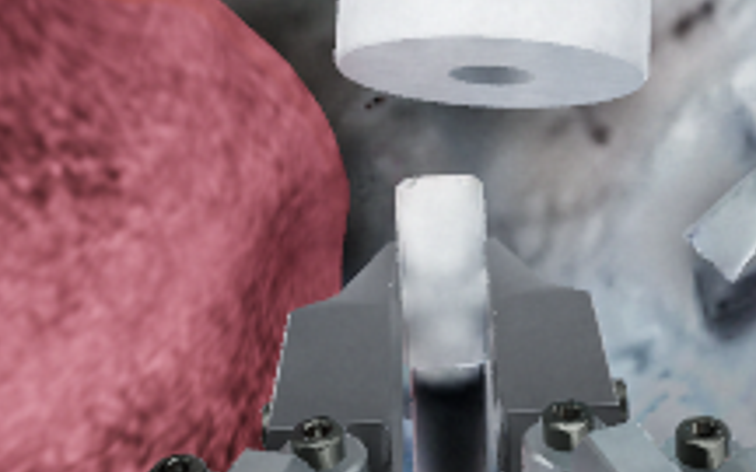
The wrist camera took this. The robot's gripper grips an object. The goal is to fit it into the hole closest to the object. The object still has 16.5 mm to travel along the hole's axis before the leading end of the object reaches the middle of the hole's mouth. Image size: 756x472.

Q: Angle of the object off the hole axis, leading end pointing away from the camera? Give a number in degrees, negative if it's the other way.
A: -8

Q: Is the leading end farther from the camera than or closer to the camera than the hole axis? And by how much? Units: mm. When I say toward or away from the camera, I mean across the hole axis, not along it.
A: Can't tell exactly from this view: probably between 11.0 mm closer and 1.0 mm closer. I'd look again from closer, or from another side.

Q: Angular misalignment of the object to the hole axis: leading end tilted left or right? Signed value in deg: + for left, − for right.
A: 6

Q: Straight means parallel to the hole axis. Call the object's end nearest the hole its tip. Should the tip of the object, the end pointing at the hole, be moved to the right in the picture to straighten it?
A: Yes
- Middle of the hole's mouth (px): (492, 75)
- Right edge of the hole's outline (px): (536, 78)
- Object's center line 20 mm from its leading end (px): (445, 312)
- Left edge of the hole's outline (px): (447, 73)
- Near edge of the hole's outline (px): (493, 65)
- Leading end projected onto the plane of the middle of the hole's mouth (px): (445, 67)
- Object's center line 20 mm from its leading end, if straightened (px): (431, 313)
